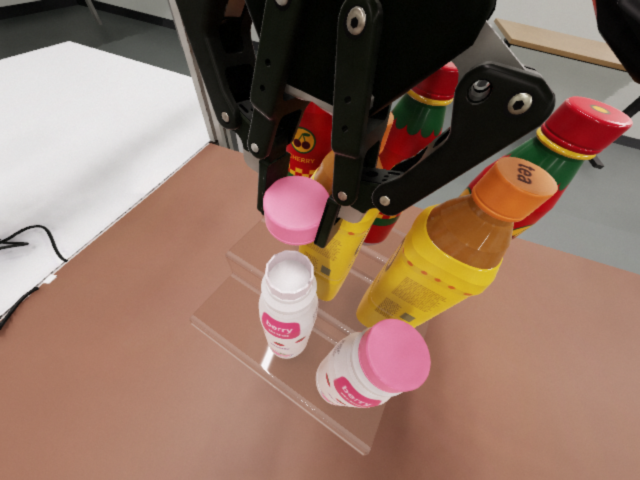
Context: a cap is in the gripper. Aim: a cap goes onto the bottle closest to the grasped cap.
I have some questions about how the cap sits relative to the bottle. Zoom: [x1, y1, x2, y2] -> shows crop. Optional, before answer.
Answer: [220, 170, 380, 330]
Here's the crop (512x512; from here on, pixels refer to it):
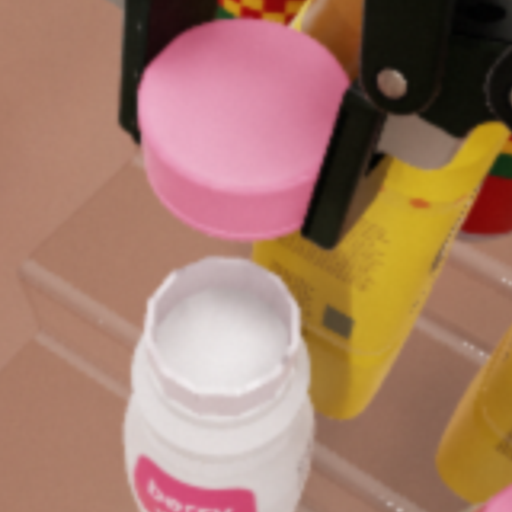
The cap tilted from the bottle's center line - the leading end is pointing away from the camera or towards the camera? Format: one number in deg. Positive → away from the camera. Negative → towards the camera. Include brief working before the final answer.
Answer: If it were straight, the cap would be seen about 40° from end-on
It's seen about 33° from end-on
Its rear end leans 40 - 33 = 7° towards the camera, so its leading end points away from the camera
=> 7
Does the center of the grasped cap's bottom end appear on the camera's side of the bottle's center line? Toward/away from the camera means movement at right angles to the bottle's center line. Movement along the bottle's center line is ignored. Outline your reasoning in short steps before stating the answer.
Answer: Leading end at (246, 155), bottle at (223, 322)
Gap along the axis ≈ 30.6 mm
Pushed straight on, it lands at (241, 239)
Its miss has a component of 82.8 px away from the camera
Scale that way ≈ 3.83 px/mm
Offset = 82.8 / 3.83 = 21.6 mm
=> no
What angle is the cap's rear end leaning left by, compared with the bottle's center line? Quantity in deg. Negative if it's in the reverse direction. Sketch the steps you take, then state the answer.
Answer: Leading end at (246, 155)
10 mm back along its center line: (247, 126)
If it were straight, that would be at (248, 121)
The difference has a component of 0.7 px left
At about 5.32 px/mm, that's 0.7 / 5.32 = 0.1 mm
Its rear end leans asin(0.1 / 10) = 1° that way, so its leading end points right
=> 1
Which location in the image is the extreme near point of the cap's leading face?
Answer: (242, 244)
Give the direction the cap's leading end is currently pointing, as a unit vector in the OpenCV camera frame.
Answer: [-0.11, 0.47, 0.88]
